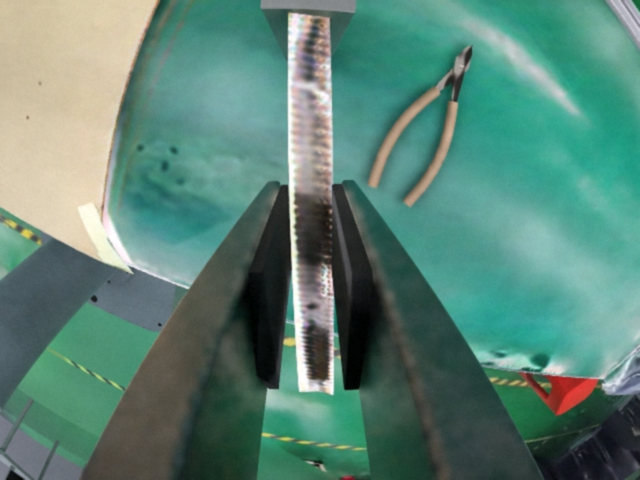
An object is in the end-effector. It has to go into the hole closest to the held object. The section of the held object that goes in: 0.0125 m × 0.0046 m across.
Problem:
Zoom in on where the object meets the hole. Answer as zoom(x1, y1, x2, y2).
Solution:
zoom(210, 0, 400, 190)
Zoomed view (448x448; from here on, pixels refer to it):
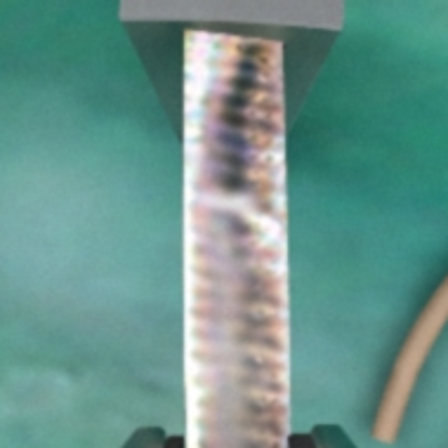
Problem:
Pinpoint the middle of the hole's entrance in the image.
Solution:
(235, 46)
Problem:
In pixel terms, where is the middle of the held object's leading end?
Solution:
(232, 36)
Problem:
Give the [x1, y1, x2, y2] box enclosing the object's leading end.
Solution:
[183, 29, 282, 44]
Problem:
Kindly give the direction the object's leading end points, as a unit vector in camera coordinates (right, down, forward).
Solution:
[0.00, -0.94, -0.34]
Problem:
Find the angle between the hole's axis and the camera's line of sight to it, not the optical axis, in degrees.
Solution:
73 deg
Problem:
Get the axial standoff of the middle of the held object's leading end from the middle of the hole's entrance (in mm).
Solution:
1 mm
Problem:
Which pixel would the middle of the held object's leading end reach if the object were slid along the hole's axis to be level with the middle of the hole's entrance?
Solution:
(232, 30)
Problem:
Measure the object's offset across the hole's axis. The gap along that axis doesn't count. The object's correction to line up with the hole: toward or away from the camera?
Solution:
Away
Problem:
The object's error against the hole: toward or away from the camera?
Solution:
Toward
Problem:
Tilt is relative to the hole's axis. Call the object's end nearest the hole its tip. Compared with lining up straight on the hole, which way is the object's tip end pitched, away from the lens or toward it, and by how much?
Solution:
Away from the lens, 6°
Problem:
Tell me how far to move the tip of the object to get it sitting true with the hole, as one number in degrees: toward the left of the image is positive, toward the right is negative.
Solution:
-3°
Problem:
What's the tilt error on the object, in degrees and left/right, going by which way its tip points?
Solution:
3° left
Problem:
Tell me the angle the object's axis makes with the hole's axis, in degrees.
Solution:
7 deg
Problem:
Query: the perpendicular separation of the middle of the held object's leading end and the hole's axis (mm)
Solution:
8 mm
